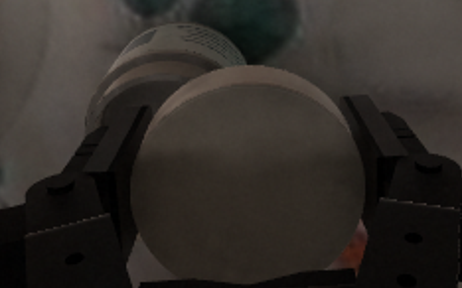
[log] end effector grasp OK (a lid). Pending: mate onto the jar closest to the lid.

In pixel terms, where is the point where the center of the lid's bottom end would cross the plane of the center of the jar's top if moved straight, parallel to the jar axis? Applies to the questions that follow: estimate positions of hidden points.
(248, 132)

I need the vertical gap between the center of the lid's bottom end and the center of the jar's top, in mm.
19.5

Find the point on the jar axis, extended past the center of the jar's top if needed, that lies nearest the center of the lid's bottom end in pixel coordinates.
(152, 187)

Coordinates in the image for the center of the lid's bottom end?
(248, 168)

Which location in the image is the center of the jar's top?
(164, 149)

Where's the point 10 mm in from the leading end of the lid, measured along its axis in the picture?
(248, 190)

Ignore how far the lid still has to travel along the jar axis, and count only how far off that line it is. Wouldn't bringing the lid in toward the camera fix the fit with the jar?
No
